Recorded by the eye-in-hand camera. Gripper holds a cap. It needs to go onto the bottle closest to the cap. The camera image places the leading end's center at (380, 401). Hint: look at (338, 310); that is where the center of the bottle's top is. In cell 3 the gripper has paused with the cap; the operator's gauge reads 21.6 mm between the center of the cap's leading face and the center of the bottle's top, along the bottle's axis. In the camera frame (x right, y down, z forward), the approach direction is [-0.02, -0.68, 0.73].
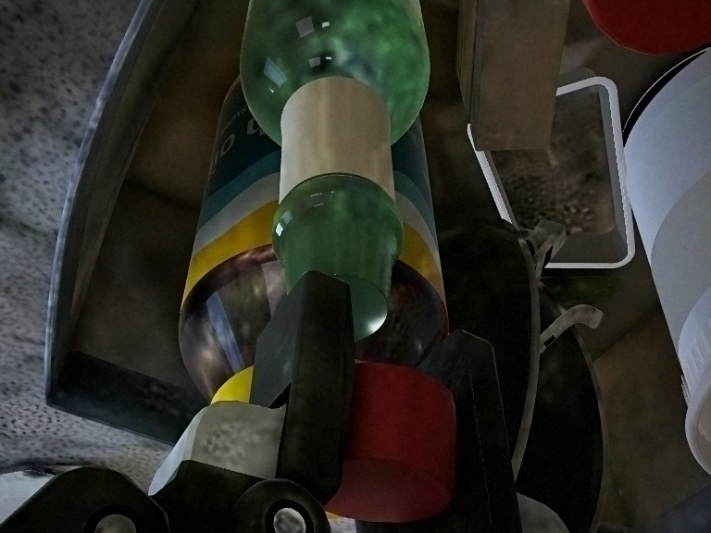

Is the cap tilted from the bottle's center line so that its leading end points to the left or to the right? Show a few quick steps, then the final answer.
Leading end at (380, 401)
10 mm back along its center line: (374, 462)
If it were straight, that would be at (383, 457)
The difference has a component of 9.2 px to the left
At about 6.88 px/mm, that's 9.2 / 6.88 = 1.3 mm
Its back end leans asin(1.3 / 10) = 7° that way, so its leading end points to the right
Answer: Right
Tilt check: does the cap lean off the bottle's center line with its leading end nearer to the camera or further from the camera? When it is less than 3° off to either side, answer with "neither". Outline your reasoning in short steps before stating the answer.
Leading end at (380, 401)
10 mm back along its center line: (374, 462)
If it were straight, that would be at (383, 457)
The difference has a component of 5.6 px further from the camera
At about 3.84 px/mm, that's 5.6 / 3.84 = 1.5 mm
Its back end leans asin(1.5 / 10) = 9° that way, so its leading end points nearer to the camera
Answer: Nearer
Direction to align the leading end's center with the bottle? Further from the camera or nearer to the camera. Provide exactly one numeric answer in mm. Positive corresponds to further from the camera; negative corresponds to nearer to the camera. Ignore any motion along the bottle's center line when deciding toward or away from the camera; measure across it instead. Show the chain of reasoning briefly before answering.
Leading end at (380, 401), bottle at (338, 310)
Gap along the axis ≈ 21.6 mm
Pushed straight on, it lands at (374, 300)
Its miss has a component of 8.9 px nearer to the camera
Scale that way ≈ 3.96 px/mm
Offset = 8.9 / 3.96 = 2.2 mm
Answer: 2.2
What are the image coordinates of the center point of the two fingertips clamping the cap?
(374, 336)
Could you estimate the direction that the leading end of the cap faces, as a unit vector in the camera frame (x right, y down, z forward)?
[0.11, -0.78, 0.61]
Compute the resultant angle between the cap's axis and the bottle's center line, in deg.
11
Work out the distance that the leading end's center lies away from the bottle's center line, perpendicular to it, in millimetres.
6.7
